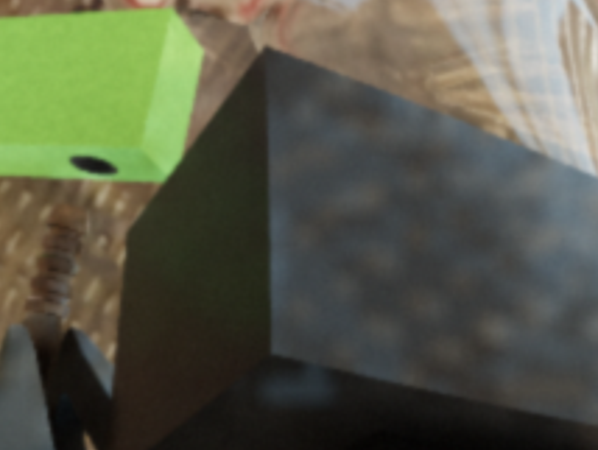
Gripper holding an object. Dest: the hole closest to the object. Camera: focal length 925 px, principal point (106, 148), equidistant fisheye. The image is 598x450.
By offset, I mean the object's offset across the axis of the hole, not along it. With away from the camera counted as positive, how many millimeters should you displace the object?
9.5 mm

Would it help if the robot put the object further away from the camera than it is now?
Yes

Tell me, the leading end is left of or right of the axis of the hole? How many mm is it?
2.4 mm left

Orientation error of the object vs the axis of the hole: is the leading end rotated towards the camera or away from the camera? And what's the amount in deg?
5° towards
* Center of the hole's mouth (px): (93, 165)
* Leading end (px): (71, 206)
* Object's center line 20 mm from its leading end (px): (49, 297)
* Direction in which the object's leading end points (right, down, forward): [0.23, -0.94, 0.26]
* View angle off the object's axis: 79°
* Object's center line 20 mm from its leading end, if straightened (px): (49, 295)
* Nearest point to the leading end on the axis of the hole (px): (79, 221)
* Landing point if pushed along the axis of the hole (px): (86, 149)
